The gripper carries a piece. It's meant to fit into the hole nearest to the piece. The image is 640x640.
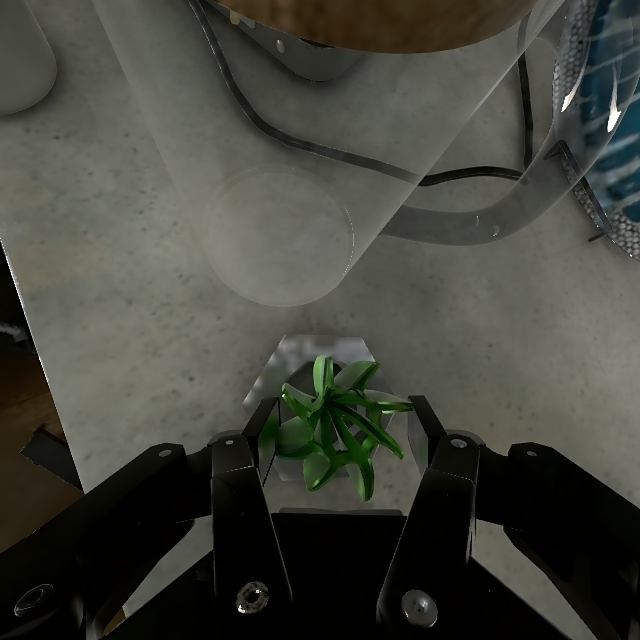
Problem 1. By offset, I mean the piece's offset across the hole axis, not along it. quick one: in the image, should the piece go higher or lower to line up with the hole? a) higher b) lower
b
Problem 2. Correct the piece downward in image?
Yes
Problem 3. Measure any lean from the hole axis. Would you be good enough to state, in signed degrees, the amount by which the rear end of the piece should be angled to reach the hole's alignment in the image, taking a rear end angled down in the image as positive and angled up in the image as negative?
-9°
